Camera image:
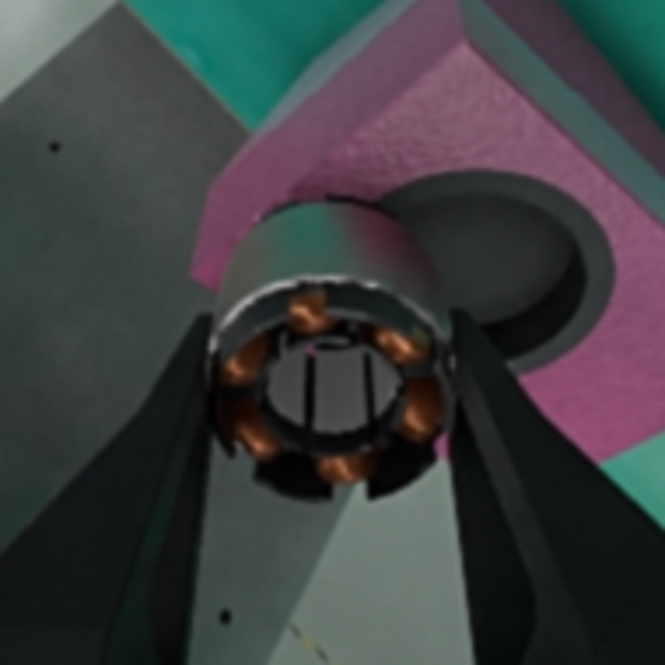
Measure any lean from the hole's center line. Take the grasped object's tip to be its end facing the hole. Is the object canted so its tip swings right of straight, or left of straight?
Left
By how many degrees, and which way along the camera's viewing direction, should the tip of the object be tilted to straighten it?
9° toward the camera
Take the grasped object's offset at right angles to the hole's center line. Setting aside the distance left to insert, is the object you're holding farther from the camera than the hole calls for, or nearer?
Nearer
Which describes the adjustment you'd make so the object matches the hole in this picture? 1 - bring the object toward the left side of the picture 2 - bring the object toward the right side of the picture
2
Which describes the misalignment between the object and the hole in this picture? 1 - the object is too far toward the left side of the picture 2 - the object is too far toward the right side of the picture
1
